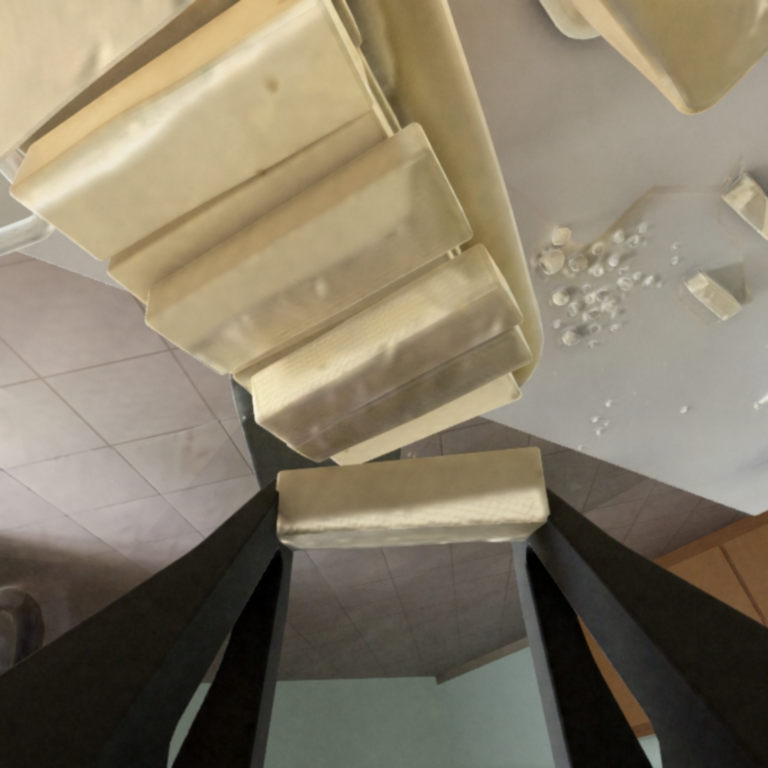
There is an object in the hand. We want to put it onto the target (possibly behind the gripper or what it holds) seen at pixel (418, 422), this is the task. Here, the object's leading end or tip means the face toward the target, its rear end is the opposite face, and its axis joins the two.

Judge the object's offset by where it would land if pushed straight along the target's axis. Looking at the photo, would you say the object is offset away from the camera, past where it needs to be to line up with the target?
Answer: No
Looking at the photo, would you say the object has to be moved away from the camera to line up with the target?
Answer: Yes
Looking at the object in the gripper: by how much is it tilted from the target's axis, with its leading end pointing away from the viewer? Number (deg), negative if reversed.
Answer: -10
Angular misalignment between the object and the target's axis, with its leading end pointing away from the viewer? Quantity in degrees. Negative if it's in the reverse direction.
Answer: -10
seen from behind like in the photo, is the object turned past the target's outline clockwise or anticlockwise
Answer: clockwise
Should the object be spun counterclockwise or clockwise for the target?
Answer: Counterclockwise
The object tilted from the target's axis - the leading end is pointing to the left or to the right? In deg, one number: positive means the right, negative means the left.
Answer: 11
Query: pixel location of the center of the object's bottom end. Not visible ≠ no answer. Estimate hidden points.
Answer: [401, 473]
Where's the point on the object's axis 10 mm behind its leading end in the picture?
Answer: [403, 524]
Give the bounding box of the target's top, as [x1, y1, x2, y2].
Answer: [313, 362, 523, 471]
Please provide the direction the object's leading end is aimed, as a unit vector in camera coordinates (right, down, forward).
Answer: [-0.01, -0.89, 0.46]
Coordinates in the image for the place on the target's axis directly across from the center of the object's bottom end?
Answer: [436, 494]
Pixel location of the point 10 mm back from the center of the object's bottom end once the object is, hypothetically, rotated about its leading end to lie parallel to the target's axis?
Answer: [412, 520]
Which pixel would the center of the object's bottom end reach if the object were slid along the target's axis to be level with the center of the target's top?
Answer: [384, 397]
